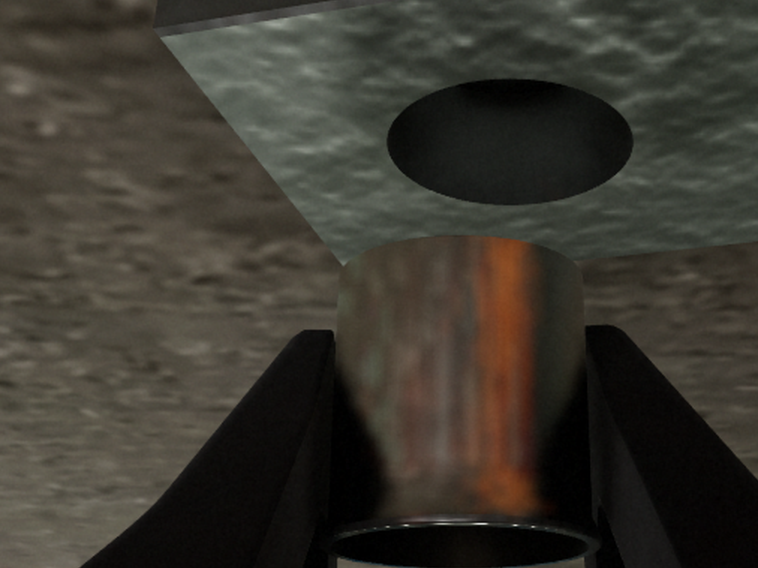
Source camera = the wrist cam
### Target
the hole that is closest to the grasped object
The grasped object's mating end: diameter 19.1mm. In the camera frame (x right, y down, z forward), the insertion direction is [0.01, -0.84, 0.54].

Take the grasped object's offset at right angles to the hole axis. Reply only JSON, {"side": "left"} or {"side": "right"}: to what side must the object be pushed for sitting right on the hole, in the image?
{"side": "right"}

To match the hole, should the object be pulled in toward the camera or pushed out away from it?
Pushed out

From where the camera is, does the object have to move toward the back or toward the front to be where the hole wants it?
back

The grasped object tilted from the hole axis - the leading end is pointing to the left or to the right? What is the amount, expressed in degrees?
left, 1°

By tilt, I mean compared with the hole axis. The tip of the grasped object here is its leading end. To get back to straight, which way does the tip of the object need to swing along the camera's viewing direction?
Away from the camera

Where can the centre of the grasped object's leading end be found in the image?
[461, 278]

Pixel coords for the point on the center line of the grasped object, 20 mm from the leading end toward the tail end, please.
[460, 543]

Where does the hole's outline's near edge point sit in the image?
[512, 78]

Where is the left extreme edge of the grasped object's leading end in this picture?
[339, 279]

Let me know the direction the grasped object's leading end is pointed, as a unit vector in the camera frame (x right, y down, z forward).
[0.00, -0.89, 0.45]

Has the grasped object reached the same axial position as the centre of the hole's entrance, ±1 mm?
no

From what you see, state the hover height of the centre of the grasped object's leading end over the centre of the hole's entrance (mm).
13.8 mm

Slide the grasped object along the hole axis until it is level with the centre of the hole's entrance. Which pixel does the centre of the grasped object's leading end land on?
[464, 128]

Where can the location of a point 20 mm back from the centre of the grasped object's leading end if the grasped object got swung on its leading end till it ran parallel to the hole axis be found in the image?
[455, 537]
